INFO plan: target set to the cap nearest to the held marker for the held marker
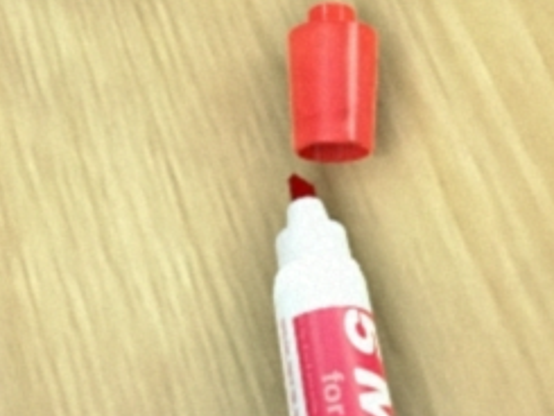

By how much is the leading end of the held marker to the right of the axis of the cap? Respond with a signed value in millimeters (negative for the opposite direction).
-7.0

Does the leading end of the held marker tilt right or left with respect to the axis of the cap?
left

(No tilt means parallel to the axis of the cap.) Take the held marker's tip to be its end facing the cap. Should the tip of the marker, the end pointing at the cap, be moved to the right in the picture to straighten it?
Yes

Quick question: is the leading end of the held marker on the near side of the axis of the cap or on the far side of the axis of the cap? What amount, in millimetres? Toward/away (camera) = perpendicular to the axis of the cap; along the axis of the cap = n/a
far side, 3.9 mm

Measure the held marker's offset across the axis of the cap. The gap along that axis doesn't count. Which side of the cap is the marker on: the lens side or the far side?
the far side

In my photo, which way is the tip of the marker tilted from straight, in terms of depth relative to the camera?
Away from the camera

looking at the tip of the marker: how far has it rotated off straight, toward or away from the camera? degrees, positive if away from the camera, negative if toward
+15.6°
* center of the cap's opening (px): [333, 152]
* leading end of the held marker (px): [296, 176]
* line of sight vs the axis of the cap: 73.1 deg
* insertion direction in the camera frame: [-0.02, -0.95, 0.33]
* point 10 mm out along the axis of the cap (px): [333, 204]
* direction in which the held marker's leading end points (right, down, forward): [-0.19, -0.81, 0.55]
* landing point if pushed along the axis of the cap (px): [296, 158]
